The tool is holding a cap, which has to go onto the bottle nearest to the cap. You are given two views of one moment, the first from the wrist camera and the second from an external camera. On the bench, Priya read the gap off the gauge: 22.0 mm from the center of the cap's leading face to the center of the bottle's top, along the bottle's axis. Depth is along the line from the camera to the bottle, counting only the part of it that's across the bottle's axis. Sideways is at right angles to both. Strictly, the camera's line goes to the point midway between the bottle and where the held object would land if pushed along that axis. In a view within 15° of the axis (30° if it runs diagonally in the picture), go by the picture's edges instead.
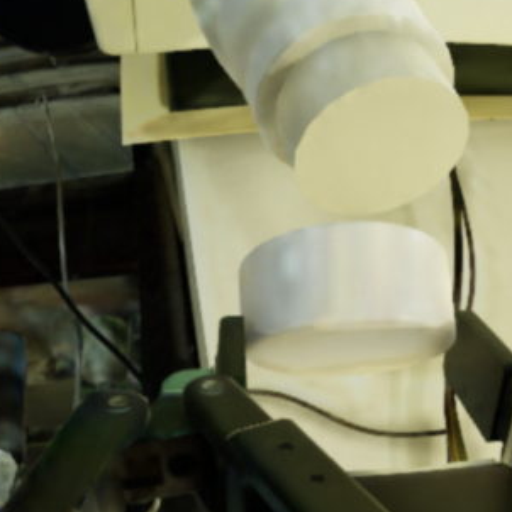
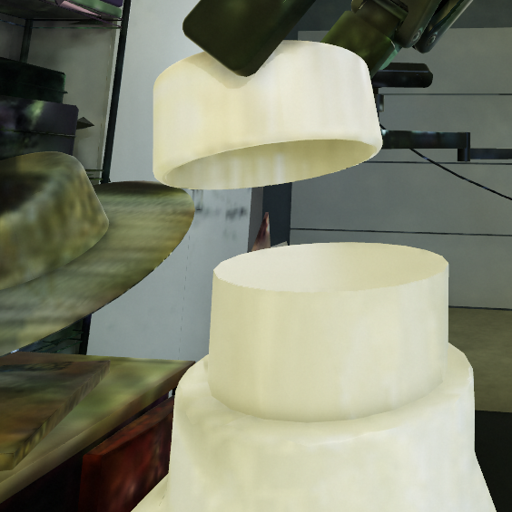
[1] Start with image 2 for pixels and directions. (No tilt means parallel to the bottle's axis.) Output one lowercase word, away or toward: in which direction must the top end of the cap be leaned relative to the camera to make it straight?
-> toward
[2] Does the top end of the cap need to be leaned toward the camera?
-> Yes
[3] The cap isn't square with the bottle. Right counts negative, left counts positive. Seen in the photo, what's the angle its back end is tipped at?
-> 9°
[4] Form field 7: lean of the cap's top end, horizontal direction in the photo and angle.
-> Left, 9°
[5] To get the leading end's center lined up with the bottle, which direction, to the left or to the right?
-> Right
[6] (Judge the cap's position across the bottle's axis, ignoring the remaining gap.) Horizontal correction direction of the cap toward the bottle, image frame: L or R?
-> R
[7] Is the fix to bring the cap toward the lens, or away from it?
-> Toward the lens, 24 mm.
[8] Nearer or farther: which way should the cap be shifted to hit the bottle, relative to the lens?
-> Nearer
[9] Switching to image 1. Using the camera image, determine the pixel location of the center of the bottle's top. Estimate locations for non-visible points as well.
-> (385,152)
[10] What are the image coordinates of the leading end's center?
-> (343,267)
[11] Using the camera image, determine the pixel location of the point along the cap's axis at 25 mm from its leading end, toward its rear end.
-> (349,348)
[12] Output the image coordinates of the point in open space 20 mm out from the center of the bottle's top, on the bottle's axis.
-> (409,201)
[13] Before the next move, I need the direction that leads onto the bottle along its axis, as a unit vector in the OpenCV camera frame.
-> [-0.18, -0.80, 0.58]
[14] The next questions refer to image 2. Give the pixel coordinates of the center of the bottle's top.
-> (335,262)
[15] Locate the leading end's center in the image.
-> (275,167)
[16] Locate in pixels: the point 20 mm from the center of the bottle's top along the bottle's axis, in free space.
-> (337,179)
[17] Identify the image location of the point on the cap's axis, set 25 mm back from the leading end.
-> (267,84)
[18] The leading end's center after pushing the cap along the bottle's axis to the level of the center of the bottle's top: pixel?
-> (272,246)
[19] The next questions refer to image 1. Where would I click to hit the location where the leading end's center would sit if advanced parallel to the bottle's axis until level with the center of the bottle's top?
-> (323,212)
